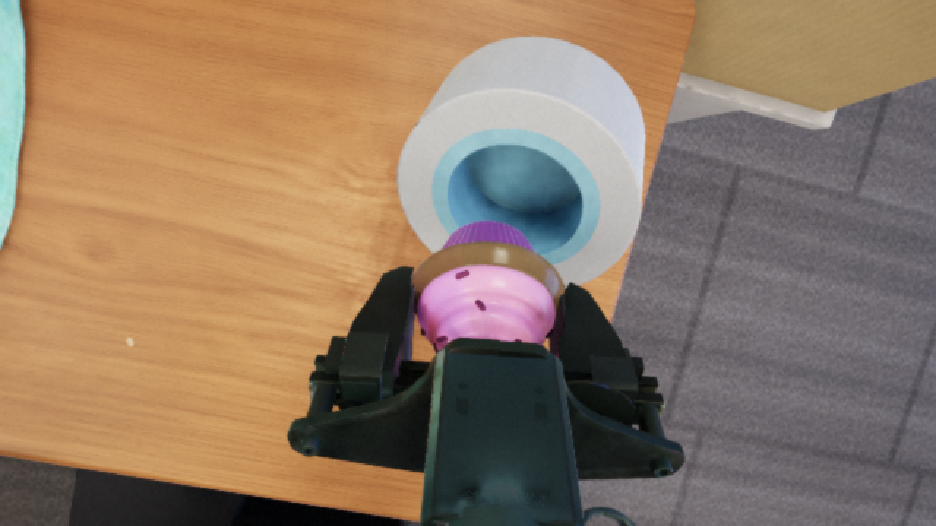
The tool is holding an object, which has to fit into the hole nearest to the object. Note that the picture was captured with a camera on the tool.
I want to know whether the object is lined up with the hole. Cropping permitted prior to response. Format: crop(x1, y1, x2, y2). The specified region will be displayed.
crop(380, 70, 650, 340)
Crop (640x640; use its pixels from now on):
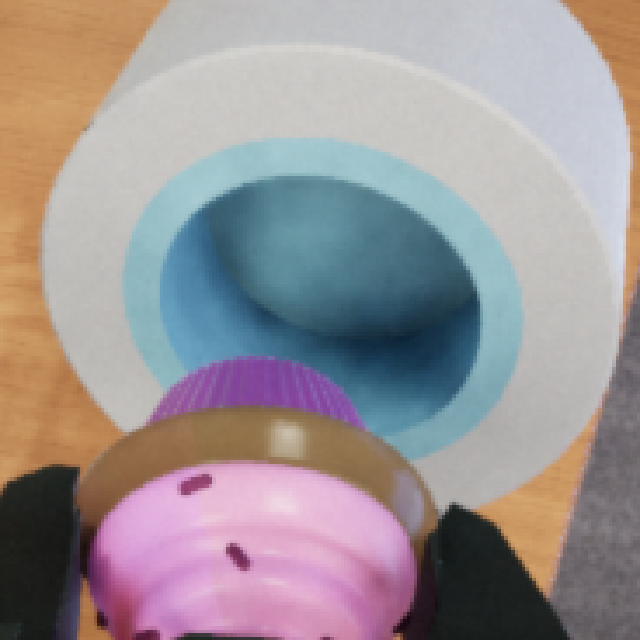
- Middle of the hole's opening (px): (316, 319)
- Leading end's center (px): (256, 425)
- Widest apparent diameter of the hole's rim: 326 px
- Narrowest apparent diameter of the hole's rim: 259 px
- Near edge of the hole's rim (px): (363, 185)
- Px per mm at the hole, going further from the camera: 4.9
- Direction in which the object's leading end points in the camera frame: [0.04, -0.72, 0.70]
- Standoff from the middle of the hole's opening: 23.0 mm
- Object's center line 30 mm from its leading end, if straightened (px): (207, 564)
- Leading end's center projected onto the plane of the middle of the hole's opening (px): (287, 336)
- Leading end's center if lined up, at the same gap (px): (286, 409)
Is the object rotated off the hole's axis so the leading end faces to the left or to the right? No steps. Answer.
Left
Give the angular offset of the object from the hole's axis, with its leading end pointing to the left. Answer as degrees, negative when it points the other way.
12
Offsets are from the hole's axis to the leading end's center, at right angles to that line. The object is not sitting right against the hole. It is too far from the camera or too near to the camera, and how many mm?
Too far from the camera, by 5.2 mm.
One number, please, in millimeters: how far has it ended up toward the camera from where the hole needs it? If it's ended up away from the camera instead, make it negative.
-5.2 mm
